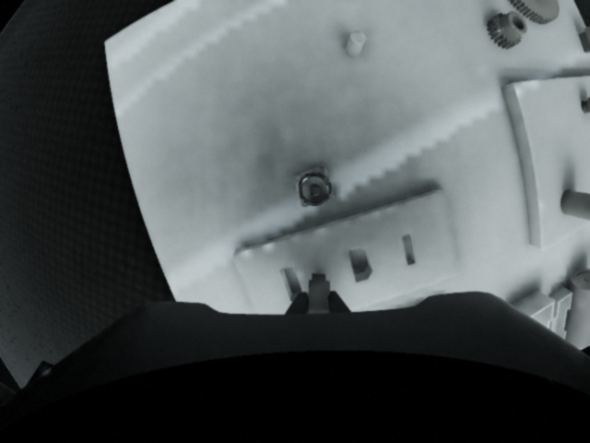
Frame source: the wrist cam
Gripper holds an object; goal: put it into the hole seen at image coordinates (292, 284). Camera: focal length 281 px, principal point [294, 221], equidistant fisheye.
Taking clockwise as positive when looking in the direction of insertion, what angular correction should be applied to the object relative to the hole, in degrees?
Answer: -21°

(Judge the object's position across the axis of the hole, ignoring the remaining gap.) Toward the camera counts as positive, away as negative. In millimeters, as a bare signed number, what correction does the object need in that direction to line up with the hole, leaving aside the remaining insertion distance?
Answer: 1.8

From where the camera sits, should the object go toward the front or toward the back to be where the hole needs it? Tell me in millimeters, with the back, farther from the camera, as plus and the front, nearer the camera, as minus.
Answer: -1.8 mm

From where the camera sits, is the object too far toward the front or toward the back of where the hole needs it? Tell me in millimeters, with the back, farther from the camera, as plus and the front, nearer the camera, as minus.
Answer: +1.8 mm

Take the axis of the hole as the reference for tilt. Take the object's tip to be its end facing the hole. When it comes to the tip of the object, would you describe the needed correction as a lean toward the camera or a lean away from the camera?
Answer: Away

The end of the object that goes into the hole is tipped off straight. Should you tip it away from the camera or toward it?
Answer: away

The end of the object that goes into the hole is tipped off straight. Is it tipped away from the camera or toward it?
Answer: toward

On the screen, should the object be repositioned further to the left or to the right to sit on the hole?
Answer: It should be repositioned further to the left.

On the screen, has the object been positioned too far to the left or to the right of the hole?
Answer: It has been positioned too far to the right.

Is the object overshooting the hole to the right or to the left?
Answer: right

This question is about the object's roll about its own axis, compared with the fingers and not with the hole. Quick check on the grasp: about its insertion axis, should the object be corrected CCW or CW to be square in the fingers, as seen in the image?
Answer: CCW
